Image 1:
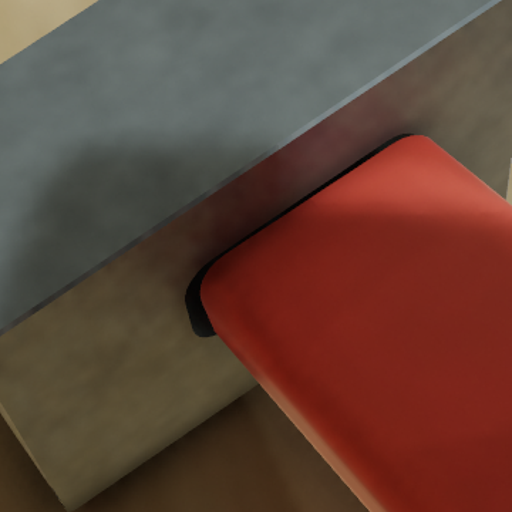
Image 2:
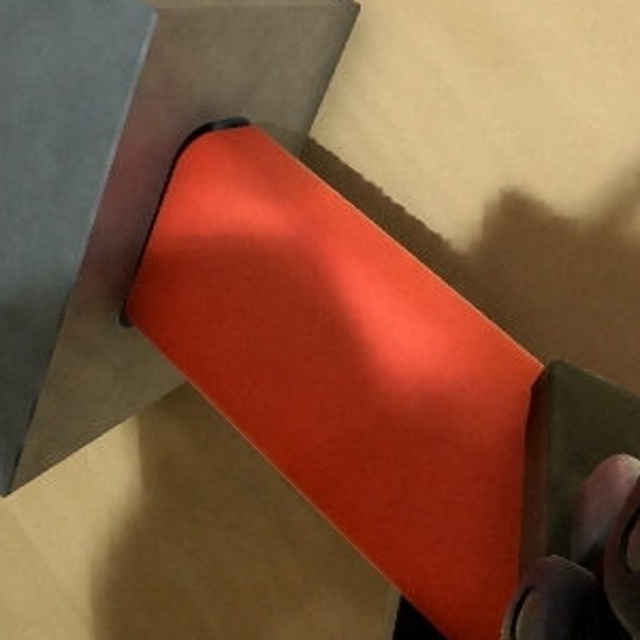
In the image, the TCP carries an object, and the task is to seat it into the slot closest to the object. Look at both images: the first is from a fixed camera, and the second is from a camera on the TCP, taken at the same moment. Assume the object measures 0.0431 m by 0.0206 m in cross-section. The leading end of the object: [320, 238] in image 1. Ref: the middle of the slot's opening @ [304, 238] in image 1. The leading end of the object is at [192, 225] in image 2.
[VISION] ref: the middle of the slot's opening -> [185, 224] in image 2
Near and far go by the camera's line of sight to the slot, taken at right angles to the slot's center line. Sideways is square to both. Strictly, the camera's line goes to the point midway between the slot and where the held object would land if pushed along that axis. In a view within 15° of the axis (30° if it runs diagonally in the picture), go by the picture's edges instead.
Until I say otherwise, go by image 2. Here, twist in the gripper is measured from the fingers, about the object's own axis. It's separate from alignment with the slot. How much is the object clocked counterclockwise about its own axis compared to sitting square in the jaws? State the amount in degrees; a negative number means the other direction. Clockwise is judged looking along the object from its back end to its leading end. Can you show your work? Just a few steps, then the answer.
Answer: Across its leading end, its midline runs from [159, 312] to [230, 126]
Square in the fingers, that would run from [157, 313] to [232, 126]
So it's rolled about 1° counterclockwise
Final answer: 1

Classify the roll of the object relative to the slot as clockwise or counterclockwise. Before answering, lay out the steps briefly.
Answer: Across its leading end, its midline runs from [159, 312] to [230, 126]
Matched to the slot, that would run from [155, 313] to [234, 126]
So it's rolled about 3° counterclockwise
Final answer: counterclockwise

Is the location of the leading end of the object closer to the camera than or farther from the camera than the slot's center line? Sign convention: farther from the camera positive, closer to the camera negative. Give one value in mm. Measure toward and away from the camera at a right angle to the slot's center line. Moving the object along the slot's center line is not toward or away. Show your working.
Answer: Image 2: leading end at [192, 225], slot at [185, 224]
Image 1: leading end at [320, 238], slot at [304, 238]
Let g be the gap along the axis, d the offset away from image 2's camera, and s the offset downward in image 2
s ≈ -0.5 mm
In image 2 it looks 1.2 mm out along the axis: 0.9 g + 0.43 d = 1.2
In image 1 it looks 1.8 mm across the axis (right is positive): -0.79 d - 0.61 s = 1.8
Solving: g = 2.2 mm, d = -1.9 mm
Final answer: -1.9

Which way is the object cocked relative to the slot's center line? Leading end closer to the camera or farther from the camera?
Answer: farther

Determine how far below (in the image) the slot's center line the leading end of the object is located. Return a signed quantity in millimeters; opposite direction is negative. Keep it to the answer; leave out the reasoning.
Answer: -0.5
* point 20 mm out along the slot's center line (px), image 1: [391, 325]
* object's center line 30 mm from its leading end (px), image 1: [450, 364]
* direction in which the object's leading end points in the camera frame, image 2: [-0.72, -0.58, 0.38]
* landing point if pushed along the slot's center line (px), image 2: [183, 219]
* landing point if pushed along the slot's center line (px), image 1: [311, 229]
